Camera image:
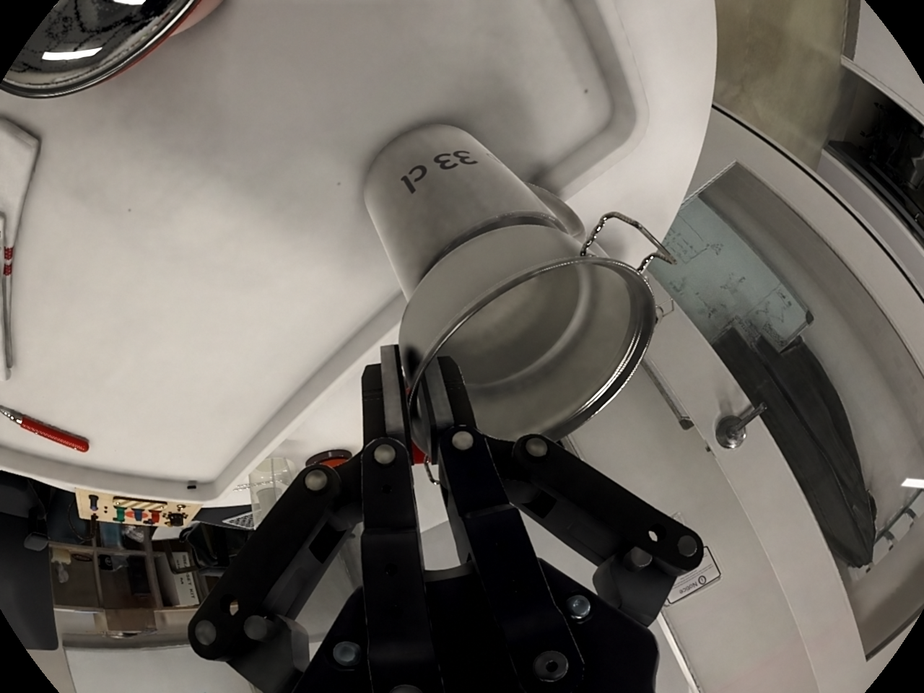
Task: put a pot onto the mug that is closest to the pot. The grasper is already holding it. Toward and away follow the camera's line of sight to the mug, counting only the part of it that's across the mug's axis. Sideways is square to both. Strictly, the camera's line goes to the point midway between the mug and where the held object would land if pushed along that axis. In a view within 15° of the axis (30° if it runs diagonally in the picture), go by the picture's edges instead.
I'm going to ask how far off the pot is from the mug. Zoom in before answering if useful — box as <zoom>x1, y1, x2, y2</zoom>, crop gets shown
<zoom>260, 170, 600, 510</zoom>
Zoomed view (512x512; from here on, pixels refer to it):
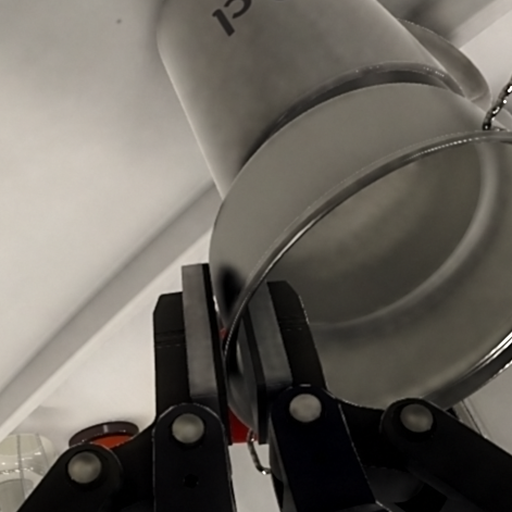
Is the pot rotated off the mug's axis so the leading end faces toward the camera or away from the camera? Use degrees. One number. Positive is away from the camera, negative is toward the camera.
12
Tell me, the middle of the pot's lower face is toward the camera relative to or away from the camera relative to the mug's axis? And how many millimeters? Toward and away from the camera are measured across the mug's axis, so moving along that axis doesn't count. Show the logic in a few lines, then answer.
Leading end at (363, 225), mug at (358, 175)
Gap along the axis ≈ 19.2 mm
Pushed straight on, it lands at (334, 178)
Its miss has a component of 10.4 px toward the camera
Scale that way ≈ 1.99 px/mm
Offset = 10.4 / 1.99 = 5.2 mm
Answer: toward, 5.2 mm
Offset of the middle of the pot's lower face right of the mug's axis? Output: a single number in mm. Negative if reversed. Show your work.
Leading end at (363, 225), mug at (358, 175)
Gap along the axis ≈ 19.2 mm
Pushed straight on, it lands at (334, 178)
Its miss has a component of 22.0 px left
Scale that way ≈ 3.34 px/mm
Offset = 22.0 / 3.34 = 6.6 mm
Answer: -6.6
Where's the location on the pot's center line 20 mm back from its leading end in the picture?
(396, 273)
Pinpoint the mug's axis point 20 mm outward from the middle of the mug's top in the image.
(389, 223)
